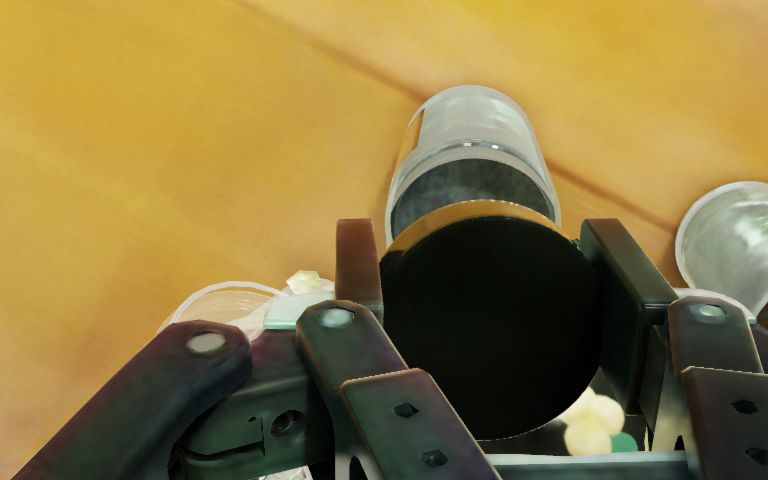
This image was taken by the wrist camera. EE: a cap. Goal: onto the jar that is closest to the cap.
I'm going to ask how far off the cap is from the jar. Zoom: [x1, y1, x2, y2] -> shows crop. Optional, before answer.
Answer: [280, 10, 750, 480]
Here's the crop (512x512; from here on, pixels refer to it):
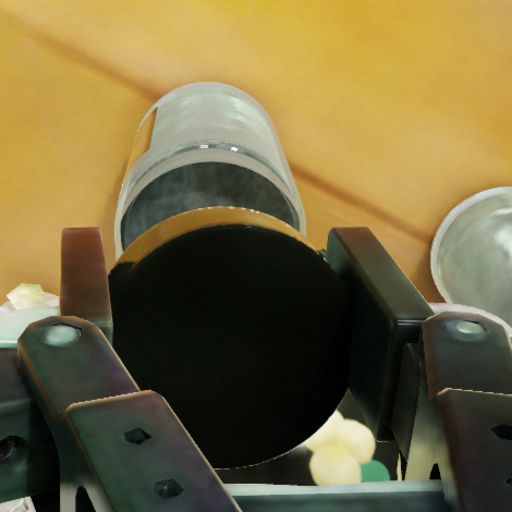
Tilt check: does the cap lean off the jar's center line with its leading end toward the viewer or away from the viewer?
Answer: away
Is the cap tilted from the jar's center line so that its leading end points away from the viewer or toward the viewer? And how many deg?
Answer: away, 3 degrees
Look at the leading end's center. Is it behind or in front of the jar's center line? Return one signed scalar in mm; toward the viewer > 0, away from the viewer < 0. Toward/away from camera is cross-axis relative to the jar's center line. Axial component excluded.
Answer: -4
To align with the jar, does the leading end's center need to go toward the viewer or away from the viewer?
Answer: toward
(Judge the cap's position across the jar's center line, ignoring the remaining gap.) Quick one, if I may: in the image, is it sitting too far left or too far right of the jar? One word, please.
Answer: right
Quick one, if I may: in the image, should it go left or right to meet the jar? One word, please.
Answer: left
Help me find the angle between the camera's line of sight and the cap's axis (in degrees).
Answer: 22 degrees
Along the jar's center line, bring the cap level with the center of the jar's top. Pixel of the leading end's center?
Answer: x=214, y=260
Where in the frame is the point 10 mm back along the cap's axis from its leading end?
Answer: x=226, y=346
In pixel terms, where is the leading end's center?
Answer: x=217, y=325
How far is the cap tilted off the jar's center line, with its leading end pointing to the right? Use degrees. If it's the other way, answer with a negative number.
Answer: -8
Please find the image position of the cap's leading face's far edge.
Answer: x=223, y=436
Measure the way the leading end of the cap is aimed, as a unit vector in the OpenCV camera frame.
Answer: [-0.05, -0.28, 0.96]
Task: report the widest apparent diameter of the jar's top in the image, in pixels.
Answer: 171 px
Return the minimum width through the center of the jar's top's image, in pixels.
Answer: 159 px
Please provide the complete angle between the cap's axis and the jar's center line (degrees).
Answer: 8 degrees
